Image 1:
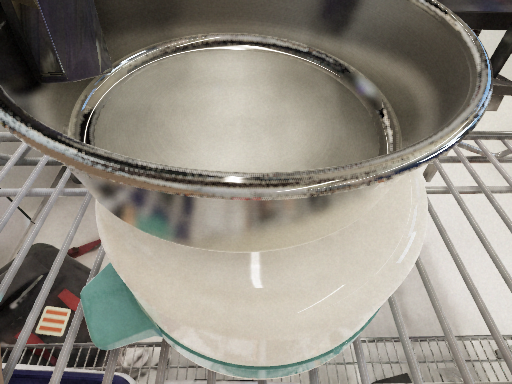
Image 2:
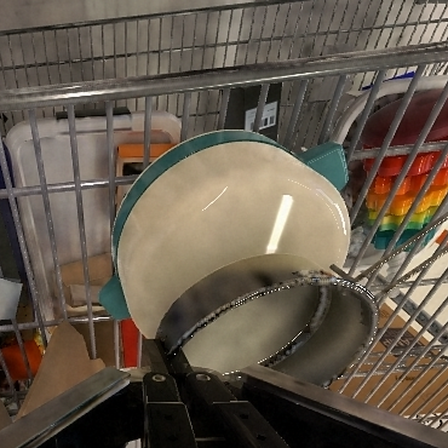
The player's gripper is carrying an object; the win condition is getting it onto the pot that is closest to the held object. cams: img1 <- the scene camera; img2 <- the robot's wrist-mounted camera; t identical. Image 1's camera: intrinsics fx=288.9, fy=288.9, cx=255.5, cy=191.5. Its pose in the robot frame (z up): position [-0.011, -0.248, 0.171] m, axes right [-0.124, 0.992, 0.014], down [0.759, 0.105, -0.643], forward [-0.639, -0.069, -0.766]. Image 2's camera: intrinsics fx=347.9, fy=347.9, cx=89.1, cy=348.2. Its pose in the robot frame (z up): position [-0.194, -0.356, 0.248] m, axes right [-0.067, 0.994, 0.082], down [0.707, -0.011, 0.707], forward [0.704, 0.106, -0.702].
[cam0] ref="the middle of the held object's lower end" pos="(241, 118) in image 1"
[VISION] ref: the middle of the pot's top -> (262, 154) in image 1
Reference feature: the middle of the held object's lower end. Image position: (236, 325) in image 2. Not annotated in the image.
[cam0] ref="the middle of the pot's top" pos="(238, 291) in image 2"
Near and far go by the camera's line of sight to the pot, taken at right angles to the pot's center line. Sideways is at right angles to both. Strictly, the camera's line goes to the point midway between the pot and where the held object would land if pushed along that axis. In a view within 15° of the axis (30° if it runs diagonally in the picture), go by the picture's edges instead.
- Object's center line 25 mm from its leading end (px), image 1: (243, 28)
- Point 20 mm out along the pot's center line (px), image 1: (265, 106)
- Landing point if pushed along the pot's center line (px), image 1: (242, 167)
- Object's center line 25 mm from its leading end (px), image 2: (258, 361)
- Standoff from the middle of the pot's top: 19.9 mm
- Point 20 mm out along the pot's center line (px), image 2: (253, 314)
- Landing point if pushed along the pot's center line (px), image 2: (223, 301)

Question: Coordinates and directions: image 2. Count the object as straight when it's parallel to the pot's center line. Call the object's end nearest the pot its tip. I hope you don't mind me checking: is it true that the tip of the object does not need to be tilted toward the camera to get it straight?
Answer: Yes

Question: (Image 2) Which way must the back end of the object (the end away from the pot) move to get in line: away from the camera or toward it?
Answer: Toward it

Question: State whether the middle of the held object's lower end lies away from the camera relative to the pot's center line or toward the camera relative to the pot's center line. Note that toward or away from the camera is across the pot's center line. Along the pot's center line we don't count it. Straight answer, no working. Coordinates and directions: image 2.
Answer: Away

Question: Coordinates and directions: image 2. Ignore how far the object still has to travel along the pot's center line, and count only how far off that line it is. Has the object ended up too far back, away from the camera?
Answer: Yes

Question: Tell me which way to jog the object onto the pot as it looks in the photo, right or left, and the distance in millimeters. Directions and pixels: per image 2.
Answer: Right, 9.5 millimeters

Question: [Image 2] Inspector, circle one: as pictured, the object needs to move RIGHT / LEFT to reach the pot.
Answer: Right

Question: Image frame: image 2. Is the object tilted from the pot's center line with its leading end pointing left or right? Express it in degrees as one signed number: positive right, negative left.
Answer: -1

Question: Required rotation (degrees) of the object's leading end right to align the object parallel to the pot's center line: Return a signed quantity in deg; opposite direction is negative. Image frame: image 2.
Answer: +1
